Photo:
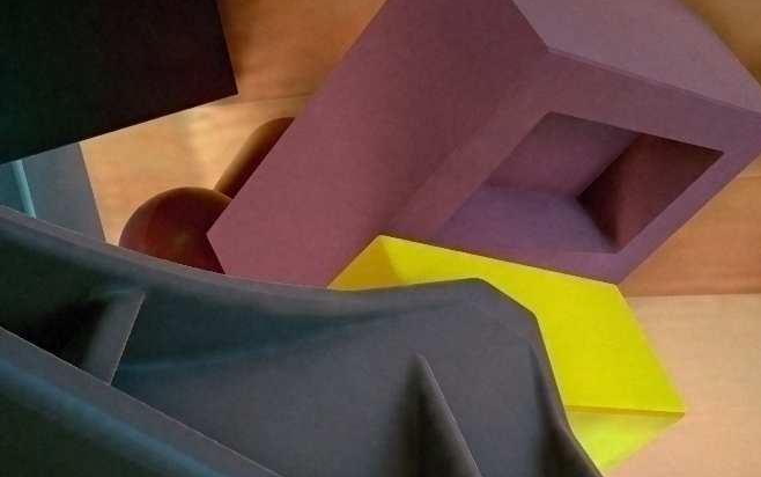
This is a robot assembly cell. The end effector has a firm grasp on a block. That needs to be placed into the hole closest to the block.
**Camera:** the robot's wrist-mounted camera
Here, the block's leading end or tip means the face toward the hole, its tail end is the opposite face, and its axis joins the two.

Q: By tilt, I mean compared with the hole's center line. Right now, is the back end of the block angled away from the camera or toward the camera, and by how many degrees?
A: Toward the camera, 5 degrees

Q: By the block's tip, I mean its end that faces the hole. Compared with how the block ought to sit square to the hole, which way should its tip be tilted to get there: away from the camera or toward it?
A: Toward it

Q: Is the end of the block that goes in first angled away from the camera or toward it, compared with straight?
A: away

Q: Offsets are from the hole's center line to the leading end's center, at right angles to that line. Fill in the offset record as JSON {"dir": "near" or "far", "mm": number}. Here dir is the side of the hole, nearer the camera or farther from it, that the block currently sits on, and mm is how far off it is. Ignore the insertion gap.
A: {"dir": "near", "mm": 21}

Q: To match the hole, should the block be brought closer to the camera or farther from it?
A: Farther

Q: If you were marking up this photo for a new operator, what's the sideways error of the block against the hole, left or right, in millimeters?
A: Left, 31 mm

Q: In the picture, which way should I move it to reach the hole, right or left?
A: right

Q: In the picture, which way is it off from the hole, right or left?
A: left

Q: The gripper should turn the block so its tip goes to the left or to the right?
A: So the tip goes to the left.

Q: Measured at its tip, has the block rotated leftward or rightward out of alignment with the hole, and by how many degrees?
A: Rightward, 5°
